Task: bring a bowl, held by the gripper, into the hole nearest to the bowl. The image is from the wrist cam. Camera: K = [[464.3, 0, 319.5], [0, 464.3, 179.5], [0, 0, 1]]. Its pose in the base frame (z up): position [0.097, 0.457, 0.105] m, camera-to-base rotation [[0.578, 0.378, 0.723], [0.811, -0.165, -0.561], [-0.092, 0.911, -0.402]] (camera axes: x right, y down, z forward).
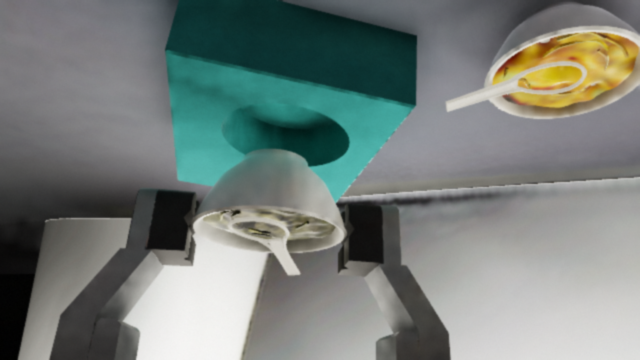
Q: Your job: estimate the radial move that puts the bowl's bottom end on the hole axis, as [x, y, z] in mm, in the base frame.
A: [8.9, -5.5, 0.0]
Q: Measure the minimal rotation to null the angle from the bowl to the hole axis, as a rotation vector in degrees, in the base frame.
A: [2, -2, 0]
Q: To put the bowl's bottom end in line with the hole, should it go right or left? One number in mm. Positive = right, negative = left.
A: 2.1
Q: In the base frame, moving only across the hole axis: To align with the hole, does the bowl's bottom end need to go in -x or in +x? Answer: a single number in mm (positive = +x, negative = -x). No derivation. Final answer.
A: 8.9
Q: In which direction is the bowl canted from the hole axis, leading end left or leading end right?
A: left
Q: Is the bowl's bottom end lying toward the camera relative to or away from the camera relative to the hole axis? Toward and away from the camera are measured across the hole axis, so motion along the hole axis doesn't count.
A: toward
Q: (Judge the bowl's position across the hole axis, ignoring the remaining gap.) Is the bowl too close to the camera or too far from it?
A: Too close
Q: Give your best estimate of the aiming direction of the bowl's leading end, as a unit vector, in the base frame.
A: [-0.04, -0.04, -1.00]
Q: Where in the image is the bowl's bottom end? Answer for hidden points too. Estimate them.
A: [275, 163]
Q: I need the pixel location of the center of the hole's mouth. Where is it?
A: [285, 139]
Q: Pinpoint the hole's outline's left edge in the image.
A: [221, 129]
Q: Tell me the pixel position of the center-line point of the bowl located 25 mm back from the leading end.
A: [268, 245]
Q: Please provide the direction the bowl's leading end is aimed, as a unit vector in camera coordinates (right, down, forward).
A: [0.03, -0.92, 0.40]
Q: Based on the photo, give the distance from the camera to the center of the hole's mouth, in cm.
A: 15.4 cm
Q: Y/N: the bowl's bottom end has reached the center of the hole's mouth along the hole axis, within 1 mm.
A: no
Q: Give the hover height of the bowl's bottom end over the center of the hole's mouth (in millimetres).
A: 14.2 mm
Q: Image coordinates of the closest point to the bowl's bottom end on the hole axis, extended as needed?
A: [280, 178]
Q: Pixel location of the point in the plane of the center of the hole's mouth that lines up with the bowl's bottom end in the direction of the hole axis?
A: [281, 122]
